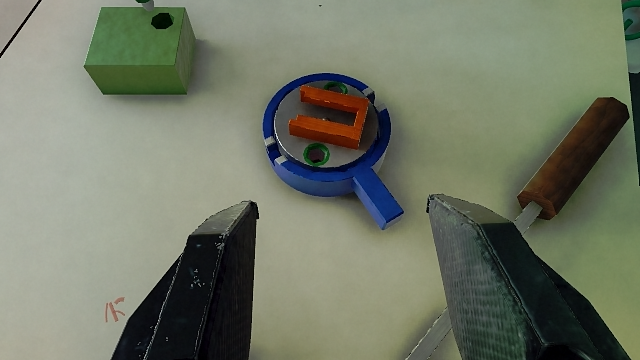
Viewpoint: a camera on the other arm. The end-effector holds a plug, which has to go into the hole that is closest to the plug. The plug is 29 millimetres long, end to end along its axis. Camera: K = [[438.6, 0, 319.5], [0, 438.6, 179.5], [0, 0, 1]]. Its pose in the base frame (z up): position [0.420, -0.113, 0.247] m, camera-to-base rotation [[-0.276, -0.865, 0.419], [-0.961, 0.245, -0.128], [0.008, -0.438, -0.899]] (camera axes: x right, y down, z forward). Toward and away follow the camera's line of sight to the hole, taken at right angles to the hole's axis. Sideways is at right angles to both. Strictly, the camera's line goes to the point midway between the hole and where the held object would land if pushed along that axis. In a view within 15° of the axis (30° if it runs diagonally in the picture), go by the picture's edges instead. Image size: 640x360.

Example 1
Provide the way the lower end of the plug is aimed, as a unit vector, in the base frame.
[0.01, -0.04, -1.00]

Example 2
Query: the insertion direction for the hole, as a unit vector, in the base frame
[0.00, 0.00, -1.00]

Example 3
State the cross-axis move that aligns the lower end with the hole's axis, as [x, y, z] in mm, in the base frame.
[1.2, -3.6, 0.0]

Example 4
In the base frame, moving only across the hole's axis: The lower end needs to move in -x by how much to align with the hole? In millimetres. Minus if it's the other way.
-1.2

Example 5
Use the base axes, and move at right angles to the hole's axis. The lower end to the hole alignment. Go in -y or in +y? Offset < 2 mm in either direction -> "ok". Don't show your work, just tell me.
-y

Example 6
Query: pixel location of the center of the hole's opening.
(162, 20)

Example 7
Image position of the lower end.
(150, 8)

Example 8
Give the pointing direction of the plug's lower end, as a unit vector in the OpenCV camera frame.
[0.03, 0.41, 0.91]

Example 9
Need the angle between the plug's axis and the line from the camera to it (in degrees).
50

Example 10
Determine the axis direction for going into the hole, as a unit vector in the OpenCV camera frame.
[-0.01, 0.44, 0.90]

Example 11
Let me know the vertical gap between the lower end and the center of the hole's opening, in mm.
11.3

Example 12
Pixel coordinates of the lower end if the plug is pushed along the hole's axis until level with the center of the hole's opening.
(156, 23)

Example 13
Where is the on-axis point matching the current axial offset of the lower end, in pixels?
(156, 5)
